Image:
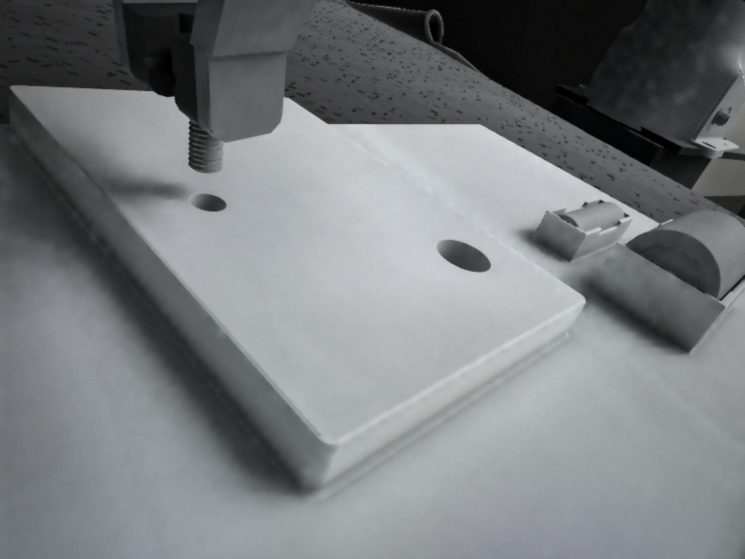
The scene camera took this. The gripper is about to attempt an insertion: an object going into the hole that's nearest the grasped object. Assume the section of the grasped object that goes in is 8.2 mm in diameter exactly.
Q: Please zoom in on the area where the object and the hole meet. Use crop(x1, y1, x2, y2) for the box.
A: crop(150, 100, 260, 210)
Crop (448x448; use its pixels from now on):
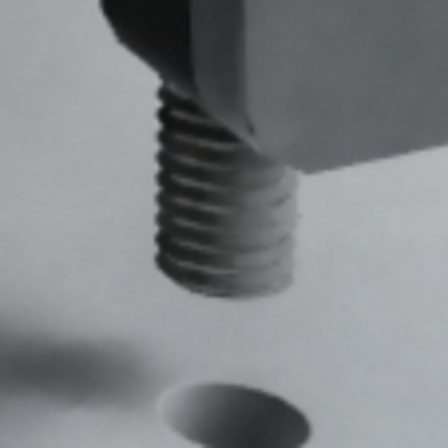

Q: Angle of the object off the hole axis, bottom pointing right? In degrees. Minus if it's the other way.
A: 6.2

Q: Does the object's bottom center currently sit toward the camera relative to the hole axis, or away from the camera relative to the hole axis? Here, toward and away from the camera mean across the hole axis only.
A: Away

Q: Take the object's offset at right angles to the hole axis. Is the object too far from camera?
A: Yes
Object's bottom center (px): (225,272)
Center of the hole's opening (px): (235,416)
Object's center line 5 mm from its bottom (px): (227,195)
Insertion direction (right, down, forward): [-0.30, 0.80, 0.52]
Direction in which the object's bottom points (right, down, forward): [-0.20, 0.81, 0.55]
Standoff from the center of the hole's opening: 8.5 mm
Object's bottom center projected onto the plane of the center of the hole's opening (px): (206,394)
